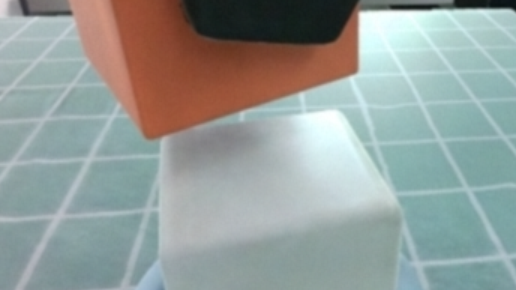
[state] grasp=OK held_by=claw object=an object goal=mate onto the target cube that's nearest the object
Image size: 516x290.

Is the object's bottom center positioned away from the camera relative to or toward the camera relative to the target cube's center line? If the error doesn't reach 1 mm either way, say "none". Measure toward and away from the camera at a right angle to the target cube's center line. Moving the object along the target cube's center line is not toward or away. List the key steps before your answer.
Bottom at (217, 66), target cube at (270, 163)
Gap along the axis ≈ 10.8 mm
Pushed straight on, it lands at (223, 121)
Its miss has a component of 46.1 px away from the camera
Scale that way ≈ 3.08 px/mm
Offset = 46.1 / 3.08 = 15.0 mm
=> away
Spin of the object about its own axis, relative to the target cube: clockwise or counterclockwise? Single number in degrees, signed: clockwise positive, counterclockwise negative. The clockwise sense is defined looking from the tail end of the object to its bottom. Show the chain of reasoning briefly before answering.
Across its bottom, its midline runs from (111, 94) to (304, 43)
Matched to the target cube, that would run from (107, 80) to (316, 53)
So it's rolled about 19° counterclockwise
=> -19
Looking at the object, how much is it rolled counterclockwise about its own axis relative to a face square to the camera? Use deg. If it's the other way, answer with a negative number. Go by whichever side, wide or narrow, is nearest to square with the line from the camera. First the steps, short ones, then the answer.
Across its bottom, its midline runs from (111, 94) to (304, 43)
Square to the camera, that would run from (108, 78) to (317, 54)
So it's rolled about 21° counterclockwise
=> 21
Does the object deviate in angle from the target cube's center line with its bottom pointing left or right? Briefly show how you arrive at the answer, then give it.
Bottom at (217, 66)
10 mm back along its center line: (209, 9)
If it were straight, that would be at (211, 9)
The difference has a component of 2.0 px left
At about 6.38 px/mm, that's 2.0 / 6.38 = 0.3 mm
Its tail end leans asin(0.3 / 10) = 2° that way, so its bottom points right
=> right
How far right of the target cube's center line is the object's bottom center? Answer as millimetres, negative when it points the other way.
-7.1
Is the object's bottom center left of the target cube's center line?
yes
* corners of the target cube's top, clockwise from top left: (161, 126), (341, 104), (407, 208), (159, 255)
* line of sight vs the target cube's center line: 56°
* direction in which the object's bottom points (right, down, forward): [0.00, 0.87, 0.50]
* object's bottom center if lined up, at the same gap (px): (266, 103)
